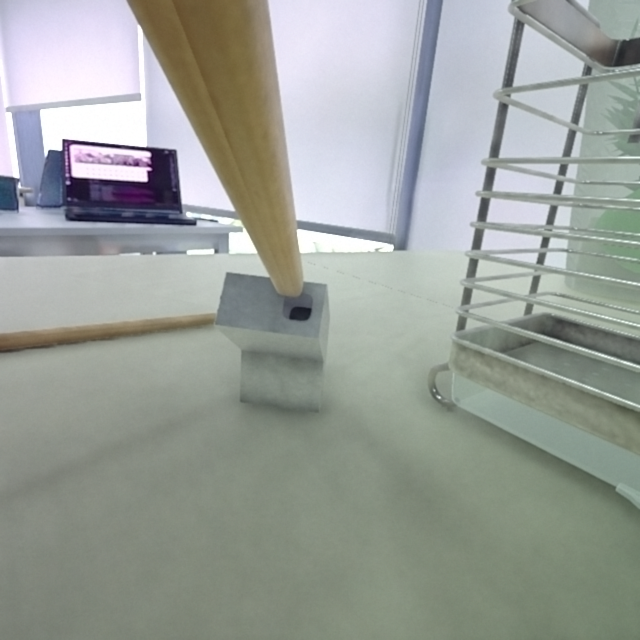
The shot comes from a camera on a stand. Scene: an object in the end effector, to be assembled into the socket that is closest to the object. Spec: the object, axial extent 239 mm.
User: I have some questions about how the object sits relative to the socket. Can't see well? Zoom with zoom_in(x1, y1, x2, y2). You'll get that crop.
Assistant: zoom_in(250, 220, 380, 350)
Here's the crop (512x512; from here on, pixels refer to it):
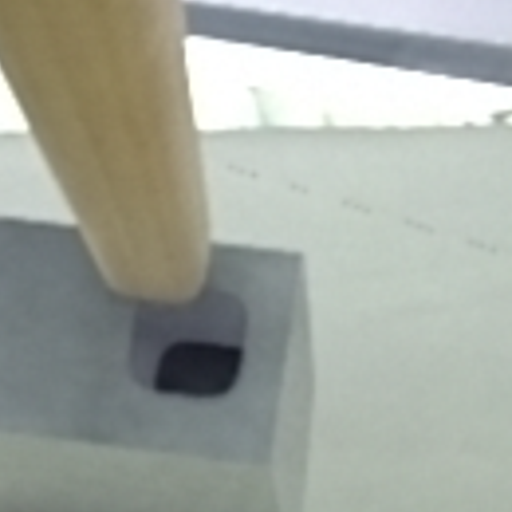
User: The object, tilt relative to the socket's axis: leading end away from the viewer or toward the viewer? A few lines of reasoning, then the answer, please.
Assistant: If it were straight, the object would be seen about 22° from end-on
It's seen about 12° from end-on
Its rear end leans 22 - 12 = 10° toward the viewer, so its leading end points away from the viewer
Answer: away
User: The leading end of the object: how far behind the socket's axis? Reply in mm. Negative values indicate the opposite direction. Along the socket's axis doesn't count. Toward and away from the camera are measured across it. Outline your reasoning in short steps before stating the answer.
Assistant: Leading end at (159, 254), socket at (187, 340)
Gap along the axis ≈ 2.8 mm
Pushed straight in, it lands at (164, 267)
Its miss has a component of 76.3 px away from the viewer
Scale that way ≈ 12.58 px/mm
Offset = 76.3 / 12.58 = 6.1 mm
Answer: 6.1
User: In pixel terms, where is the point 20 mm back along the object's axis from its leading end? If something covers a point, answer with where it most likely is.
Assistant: (139, 189)
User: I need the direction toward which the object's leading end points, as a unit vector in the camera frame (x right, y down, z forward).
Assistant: [-0.01, 0.11, 0.99]
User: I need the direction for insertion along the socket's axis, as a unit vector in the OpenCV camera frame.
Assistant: [0.05, 0.28, 0.96]
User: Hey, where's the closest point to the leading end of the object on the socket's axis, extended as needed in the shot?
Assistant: (184, 328)
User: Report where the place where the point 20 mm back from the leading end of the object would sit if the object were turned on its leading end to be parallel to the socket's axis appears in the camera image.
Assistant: (121, 137)
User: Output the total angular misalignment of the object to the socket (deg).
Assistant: 10 degrees
